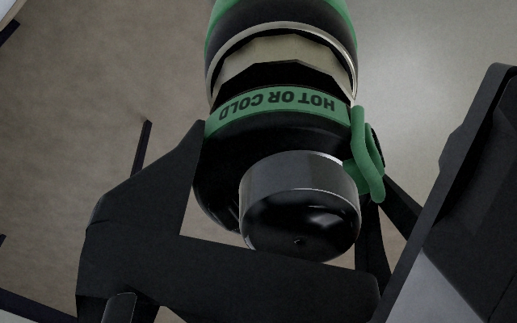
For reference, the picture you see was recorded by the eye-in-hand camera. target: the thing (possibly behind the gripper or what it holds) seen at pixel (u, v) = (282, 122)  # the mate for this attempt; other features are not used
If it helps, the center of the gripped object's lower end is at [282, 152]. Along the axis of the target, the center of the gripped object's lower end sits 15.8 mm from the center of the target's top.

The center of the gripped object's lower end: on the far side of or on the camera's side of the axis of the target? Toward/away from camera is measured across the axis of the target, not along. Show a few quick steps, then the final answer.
Leading end at [282, 152], target at [282, 122]
Gap along the axis ≈ 15.8 mm
Pushed straight on, it lands at [281, 128]
Its miss has a component of 6.4 px away from the camera
Scale that way ≈ 1.66 px/mm
Offset = 6.4 / 1.66 = 3.9 mm
Answer: Far side
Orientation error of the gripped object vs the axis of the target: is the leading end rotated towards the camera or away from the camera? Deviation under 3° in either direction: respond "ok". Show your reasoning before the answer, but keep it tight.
If it were straight, the gripped object would be seen about 44° from end-on
It's seen about 44° from end-on
Its rear end leans 44 - 44 = 0°
Answer: ok
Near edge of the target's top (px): [280, 59]
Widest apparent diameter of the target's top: 144 px
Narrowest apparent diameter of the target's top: 111 px
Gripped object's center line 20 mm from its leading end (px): [283, 186]
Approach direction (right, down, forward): [0.02, -0.71, 0.70]
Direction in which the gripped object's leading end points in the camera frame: [0.02, -0.70, 0.71]
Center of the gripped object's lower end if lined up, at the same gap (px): [282, 145]
